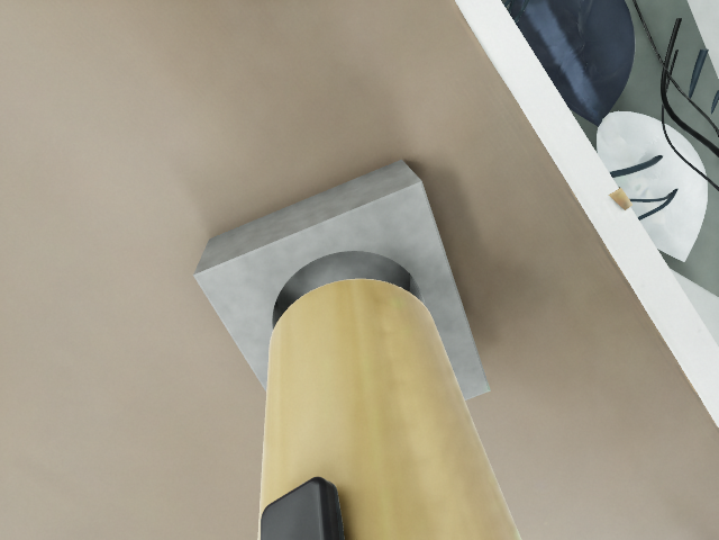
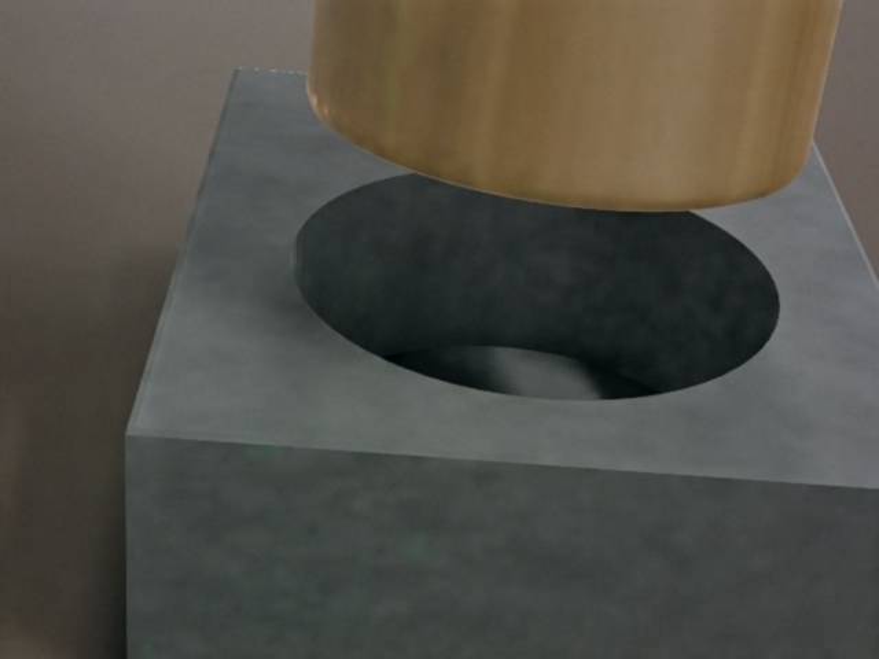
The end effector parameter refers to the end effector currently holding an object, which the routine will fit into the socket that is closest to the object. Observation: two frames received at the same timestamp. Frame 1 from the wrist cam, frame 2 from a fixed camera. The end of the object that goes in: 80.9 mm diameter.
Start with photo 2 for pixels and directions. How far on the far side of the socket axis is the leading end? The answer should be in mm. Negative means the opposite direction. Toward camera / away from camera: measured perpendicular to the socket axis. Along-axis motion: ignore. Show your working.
Photo 2: leading end at [552, 129], socket at [534, 269]
Photo 1: leading end at [354, 345], socket at [350, 322]
Let g be the gap along the axis, d the offset away from photo 2's camera, and s the offset to the right in photo 2
s ≈ 0.0 mm
In photo 2 it looks 22.8 mm out along the axis: 0.89 g + 0.46 d = 22.8
In photo 1 it looks 11.5 mm out along the axis: 0.53 g + 0.84 d + 0.09 s = 11.5
Solving: g = 27.5 mm, d = -3.7 mm
So: -3.7
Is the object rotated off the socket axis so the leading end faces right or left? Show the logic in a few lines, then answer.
Leading end at [552, 129]
10 mm back along its center line: [561, 69]
If it were straight, that would be at [559, 71]
The difference has a component of 2.0 px right
At about 6.29 px/mm, that's 2.0 / 6.29 = 0.3 mm
Its back end leans asin(0.3 / 10) = 2° that way, so its leading end points left
So: left
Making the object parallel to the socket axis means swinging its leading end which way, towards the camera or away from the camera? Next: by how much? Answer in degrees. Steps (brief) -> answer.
Leading end at [552, 129]
10 mm back along its center line: [561, 69]
If it were straight, that would be at [559, 71]
The difference has a component of 2.5 px away from the camera
At about 2.25 px/mm, that's 2.5 / 2.25 = 1.1 mm
Its back end leans asin(1.1 / 10) = 6° that way, so its leading end points towards the camera
So: away, 6°
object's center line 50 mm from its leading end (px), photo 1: [368, 429]
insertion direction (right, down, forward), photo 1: [-0.12, -0.43, 0.90]
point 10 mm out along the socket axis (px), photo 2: [541, 217]
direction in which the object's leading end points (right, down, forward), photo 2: [-0.12, 0.91, 0.40]
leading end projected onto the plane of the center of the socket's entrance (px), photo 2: [533, 280]
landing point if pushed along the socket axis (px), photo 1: [348, 316]
